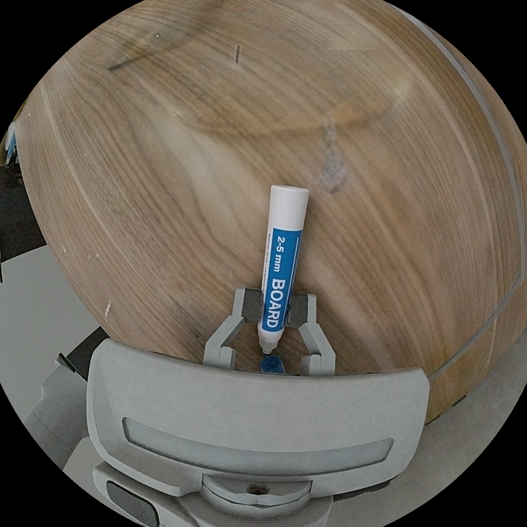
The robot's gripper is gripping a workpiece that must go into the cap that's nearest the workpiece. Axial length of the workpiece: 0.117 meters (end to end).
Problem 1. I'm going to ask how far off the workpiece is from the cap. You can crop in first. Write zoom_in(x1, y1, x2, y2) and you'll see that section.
zoom_in(220, 310, 320, 410)
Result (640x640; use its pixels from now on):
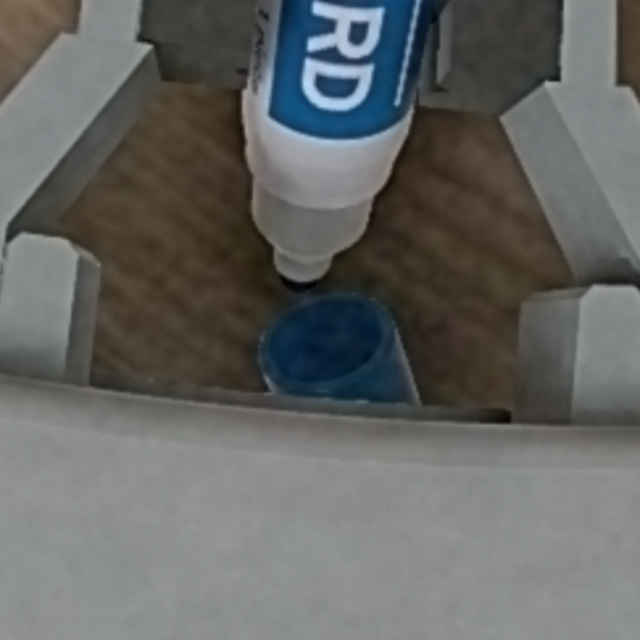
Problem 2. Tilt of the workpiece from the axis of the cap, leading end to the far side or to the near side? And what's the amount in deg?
14 degrees to the far side
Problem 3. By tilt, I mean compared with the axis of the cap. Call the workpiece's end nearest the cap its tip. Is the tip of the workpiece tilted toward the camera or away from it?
away
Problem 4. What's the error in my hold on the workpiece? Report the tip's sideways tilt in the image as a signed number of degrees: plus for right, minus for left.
-18°
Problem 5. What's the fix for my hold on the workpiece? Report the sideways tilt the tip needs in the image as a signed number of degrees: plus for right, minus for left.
18°
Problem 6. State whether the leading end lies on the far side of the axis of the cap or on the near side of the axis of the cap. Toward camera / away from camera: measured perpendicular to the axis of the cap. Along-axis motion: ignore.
Near side
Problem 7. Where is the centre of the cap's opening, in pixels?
[325, 339]
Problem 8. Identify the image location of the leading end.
[296, 292]
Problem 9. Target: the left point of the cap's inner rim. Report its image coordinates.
[270, 358]
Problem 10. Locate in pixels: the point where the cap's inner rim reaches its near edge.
[340, 377]
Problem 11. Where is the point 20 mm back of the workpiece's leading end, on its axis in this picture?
[314, 181]
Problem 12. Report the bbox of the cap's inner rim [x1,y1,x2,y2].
[269, 299, 382, 381]
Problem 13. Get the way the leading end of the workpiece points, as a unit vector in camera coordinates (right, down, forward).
[-0.09, 0.90, 0.43]
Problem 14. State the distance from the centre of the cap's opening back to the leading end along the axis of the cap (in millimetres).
11
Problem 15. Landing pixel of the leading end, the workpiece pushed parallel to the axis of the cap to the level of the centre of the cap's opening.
[318, 350]
